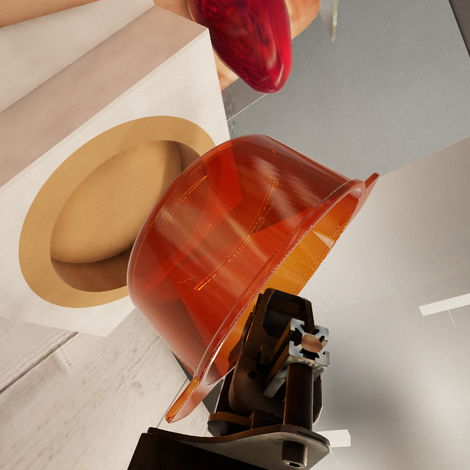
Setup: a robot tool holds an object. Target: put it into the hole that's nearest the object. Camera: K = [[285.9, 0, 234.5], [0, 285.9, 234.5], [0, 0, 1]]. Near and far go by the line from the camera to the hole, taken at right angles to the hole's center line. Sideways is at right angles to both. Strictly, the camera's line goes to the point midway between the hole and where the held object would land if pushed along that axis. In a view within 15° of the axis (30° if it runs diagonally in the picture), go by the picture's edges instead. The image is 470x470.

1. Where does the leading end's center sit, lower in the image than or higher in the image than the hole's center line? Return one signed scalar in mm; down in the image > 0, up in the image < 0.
-17.2
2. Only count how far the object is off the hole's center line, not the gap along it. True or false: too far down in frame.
False
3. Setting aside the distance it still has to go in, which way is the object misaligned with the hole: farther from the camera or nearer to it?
Nearer
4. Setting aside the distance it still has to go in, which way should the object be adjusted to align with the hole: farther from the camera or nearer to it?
Farther
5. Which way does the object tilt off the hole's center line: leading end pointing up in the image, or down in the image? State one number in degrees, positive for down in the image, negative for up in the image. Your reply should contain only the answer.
0
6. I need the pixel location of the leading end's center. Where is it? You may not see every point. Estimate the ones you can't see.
(211, 227)
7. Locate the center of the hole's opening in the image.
(144, 223)
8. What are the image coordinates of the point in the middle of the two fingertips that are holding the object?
(276, 308)
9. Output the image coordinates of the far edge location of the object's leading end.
(232, 252)
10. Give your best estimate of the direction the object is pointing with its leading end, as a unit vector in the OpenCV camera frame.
[-0.73, -0.57, 0.37]
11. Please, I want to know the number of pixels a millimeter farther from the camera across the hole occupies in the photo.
1.3
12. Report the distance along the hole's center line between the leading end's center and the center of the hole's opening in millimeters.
33.2 mm
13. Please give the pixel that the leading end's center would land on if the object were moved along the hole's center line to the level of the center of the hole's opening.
(158, 184)
